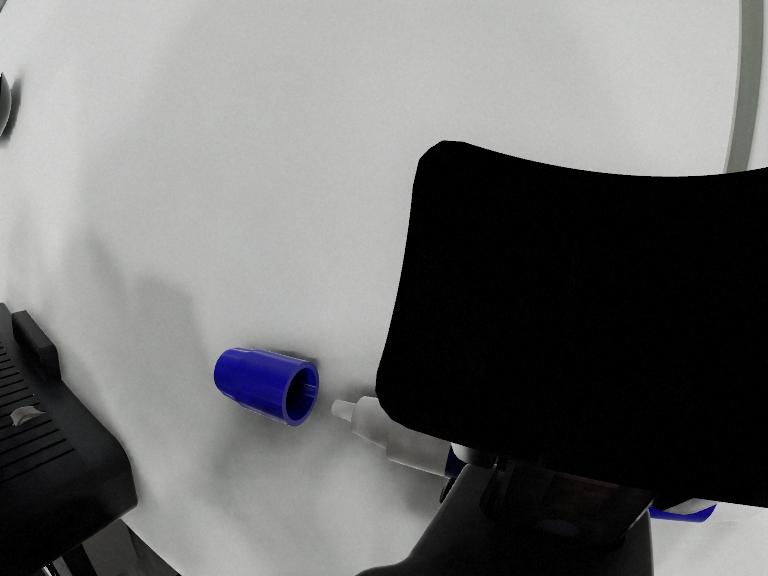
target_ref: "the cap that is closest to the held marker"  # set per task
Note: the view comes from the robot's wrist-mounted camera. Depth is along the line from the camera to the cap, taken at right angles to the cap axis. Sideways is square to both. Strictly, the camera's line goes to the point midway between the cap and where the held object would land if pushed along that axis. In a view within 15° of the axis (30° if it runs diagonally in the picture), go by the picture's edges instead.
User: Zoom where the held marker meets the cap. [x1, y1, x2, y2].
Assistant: [230, 300, 460, 530]
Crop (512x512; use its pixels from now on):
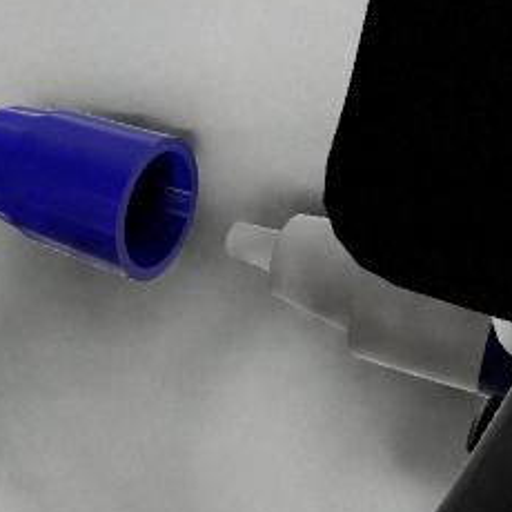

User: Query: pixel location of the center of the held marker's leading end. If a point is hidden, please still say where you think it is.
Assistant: [234, 237]

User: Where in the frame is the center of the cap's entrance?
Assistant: [159, 210]

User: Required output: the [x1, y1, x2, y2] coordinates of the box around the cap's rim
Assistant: [124, 150, 191, 268]

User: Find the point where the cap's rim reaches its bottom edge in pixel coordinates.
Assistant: [142, 268]

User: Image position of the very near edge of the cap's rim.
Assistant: [129, 200]

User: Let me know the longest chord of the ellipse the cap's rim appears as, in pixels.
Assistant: 121 px

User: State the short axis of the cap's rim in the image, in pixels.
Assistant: 60 px

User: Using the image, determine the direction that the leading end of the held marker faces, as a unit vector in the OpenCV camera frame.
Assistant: [-0.91, -0.17, 0.37]

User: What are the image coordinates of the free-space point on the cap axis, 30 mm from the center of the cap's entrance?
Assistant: [393, 275]

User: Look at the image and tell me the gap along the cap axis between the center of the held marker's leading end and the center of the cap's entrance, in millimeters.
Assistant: 10 mm

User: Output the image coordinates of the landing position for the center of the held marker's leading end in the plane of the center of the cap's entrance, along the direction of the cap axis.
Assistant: [164, 216]

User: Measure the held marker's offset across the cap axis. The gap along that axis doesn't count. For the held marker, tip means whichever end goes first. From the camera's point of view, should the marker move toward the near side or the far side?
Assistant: Toward the near side.
